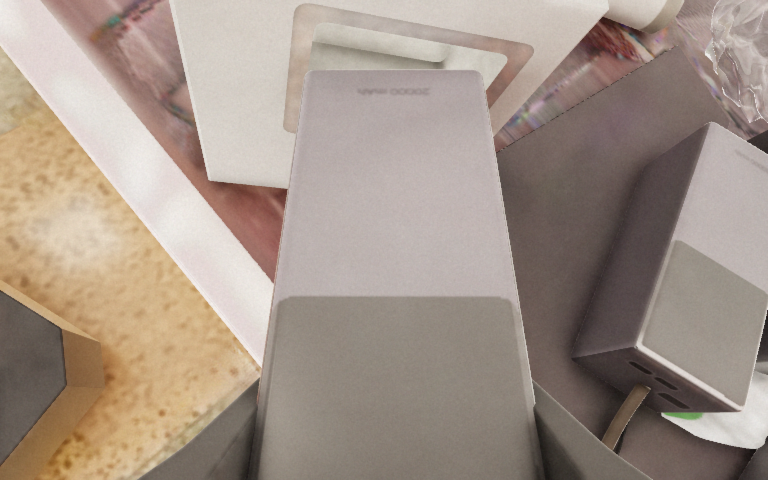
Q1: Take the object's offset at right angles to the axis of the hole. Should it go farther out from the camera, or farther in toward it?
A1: Farther in toward the camera, 4.1 mm.
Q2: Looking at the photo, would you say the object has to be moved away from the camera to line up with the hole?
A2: No
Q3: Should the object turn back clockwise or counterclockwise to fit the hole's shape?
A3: clockwise
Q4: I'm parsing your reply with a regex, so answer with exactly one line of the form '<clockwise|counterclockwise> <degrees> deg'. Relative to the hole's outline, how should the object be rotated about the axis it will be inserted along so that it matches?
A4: clockwise 14 deg
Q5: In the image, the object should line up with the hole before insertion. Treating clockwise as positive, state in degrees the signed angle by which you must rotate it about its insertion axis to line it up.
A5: +14°
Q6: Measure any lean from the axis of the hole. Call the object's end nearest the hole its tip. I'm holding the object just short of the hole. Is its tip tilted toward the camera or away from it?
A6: Away from the camera.
